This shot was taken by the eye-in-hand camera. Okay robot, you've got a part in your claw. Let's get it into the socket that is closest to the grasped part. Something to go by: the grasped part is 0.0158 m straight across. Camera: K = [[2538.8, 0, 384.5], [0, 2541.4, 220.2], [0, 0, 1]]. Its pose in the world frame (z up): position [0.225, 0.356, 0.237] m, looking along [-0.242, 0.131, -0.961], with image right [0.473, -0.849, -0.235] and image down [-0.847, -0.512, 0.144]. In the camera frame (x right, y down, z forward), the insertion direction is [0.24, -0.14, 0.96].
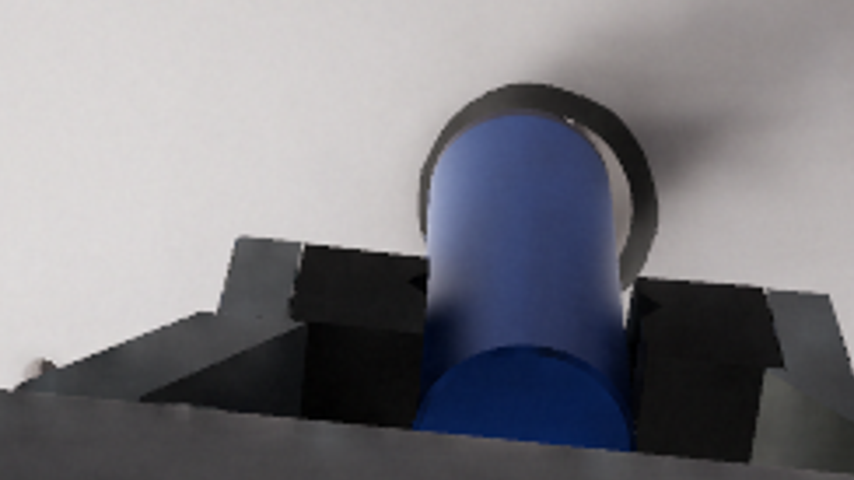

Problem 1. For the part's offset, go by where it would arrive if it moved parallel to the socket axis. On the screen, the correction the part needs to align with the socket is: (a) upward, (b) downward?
(b) downward

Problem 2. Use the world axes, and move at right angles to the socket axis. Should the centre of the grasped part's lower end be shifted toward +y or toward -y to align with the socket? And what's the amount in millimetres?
-y, 2 mm

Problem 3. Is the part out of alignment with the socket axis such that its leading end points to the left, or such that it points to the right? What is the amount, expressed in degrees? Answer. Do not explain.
left, 10.6 deg

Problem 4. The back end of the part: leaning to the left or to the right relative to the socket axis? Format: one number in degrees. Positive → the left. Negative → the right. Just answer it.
-10.6

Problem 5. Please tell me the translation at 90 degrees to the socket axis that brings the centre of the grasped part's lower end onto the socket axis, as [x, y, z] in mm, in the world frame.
[-1.7, -1.5, 0.0]

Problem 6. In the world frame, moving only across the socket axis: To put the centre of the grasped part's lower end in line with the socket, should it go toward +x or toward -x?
-x

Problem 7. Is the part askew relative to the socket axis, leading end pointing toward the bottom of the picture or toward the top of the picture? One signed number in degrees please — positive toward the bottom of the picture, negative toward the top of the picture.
-13.8

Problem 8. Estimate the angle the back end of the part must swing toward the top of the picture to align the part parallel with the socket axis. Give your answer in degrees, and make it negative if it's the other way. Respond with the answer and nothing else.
13.8

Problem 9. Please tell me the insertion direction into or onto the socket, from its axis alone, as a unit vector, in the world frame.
[0.00, 0.00, -1.00]
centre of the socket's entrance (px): [537, 207]
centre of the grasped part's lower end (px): [520, 191]
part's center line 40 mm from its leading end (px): [522, 392]
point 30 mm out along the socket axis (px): [469, 260]
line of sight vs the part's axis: 21.6 deg

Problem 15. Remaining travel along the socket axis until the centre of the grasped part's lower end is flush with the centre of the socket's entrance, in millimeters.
Can't tell exactly from nearly end-on: about 0 to 13 mm. A look from the side would settle it.
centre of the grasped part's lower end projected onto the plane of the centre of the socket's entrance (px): [531, 182]
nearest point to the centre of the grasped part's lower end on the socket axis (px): [525, 216]
